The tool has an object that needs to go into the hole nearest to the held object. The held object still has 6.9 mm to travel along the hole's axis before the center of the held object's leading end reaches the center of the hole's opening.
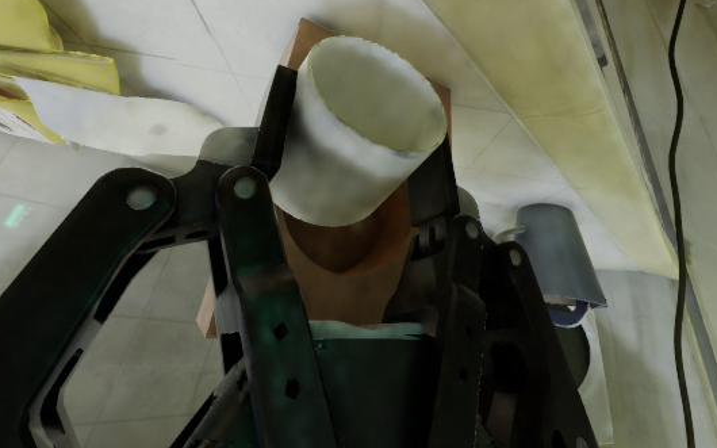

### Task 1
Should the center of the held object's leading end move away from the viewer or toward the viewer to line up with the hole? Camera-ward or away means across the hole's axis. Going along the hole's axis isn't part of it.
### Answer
away
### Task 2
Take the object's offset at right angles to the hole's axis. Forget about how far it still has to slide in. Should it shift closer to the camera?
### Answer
No
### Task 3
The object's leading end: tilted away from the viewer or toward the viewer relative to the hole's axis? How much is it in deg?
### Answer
toward, 7 deg
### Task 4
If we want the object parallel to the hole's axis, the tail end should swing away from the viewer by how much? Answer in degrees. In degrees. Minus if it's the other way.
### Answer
-7
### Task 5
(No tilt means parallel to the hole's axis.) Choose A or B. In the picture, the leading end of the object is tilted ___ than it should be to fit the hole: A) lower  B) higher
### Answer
A
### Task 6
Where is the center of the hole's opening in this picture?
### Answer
[353, 202]
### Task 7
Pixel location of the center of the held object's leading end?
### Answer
[323, 164]
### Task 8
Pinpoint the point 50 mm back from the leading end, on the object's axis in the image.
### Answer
[380, 96]
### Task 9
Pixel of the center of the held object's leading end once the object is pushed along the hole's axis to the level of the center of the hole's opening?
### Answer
[317, 168]
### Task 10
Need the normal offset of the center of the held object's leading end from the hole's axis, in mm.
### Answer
23.6 mm
